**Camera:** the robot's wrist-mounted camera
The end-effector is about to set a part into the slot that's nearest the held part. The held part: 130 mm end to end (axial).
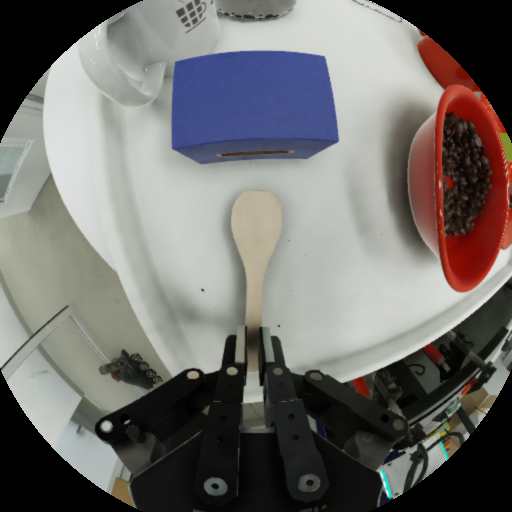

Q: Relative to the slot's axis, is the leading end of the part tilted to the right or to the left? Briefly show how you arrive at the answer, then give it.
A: Leading end at (257,189)
50 mm back along its center line: (255,273)
If it were straight, that would be at (262,269)
The difference has a component of 6.8 px to the left
At about 1.6 px/mm, that's 6.8 / 1.6 = 4.2 mm
Its rear end leans asin(4.2 / 50) = 5° that way, so its leading end points to the right
Answer: Right
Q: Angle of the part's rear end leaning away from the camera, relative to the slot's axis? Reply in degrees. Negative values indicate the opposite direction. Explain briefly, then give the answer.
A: Leading end at (257,189)
50 mm back along its center line: (255,273)
If it were straight, that would be at (262,269)
The difference has a component of 4.5 px nearer to the camera
At about 0.64 px/mm, that's 4.5 / 0.64 = 7.0 mm
Its rear end leans asin(7.0 / 50) = 8° that way, so its leading end points further from the camera
Answer: -8
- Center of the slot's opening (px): (255,153)
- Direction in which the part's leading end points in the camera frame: [0.03, -0.98, -0.18]
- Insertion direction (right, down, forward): [-0.06, -0.95, -0.32]
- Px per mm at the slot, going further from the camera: 0.4
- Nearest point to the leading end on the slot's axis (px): (257,189)
